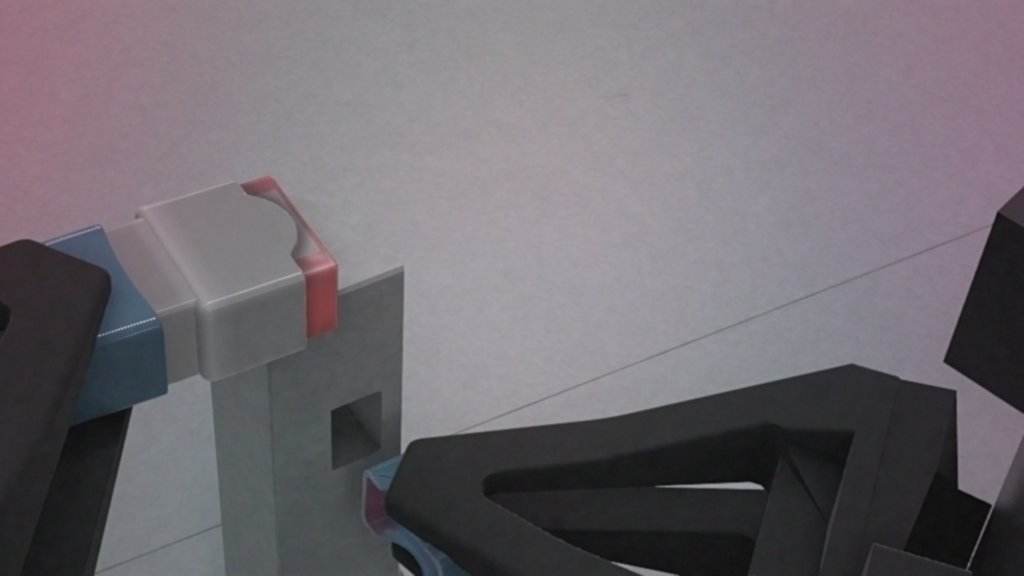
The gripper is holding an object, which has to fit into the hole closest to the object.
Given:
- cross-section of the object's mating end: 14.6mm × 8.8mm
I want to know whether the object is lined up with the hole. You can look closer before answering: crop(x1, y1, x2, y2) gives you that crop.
crop(250, 306, 520, 576)
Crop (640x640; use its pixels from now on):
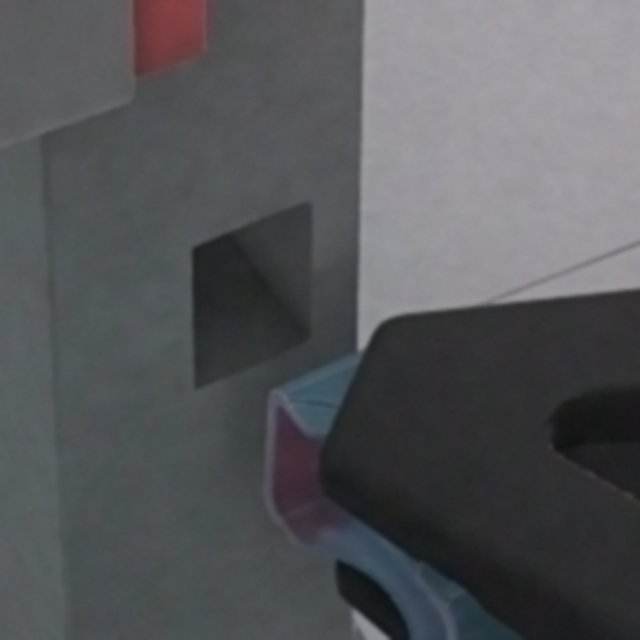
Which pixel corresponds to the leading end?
(316, 418)
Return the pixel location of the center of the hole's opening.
(252, 295)
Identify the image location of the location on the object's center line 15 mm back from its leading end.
(436, 564)
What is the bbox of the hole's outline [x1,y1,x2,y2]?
[191, 197, 312, 391]
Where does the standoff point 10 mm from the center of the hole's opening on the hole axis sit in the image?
(320, 387)
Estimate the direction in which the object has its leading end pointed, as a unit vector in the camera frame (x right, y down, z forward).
[-0.59, -0.63, 0.51]
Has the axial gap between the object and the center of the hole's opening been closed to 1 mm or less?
No
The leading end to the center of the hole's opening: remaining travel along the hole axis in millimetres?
11 mm
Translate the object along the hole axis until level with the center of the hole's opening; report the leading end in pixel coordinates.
(238, 312)
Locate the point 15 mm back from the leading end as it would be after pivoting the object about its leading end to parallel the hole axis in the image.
(423, 563)
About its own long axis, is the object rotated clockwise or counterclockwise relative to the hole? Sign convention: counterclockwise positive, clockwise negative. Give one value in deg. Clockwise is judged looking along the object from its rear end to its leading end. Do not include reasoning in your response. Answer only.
0
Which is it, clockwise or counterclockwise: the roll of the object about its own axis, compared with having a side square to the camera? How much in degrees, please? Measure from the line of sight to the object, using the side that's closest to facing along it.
24° clockwise
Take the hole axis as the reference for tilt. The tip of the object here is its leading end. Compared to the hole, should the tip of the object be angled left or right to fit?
Right.
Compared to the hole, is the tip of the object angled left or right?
Left.
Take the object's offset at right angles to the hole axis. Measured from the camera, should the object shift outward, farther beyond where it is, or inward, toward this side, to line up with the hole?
Inward
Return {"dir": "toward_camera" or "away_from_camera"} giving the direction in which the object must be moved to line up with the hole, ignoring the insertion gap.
{"dir": "toward_camera"}
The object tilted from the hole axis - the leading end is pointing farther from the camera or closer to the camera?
Closer
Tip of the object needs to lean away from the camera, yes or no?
Yes
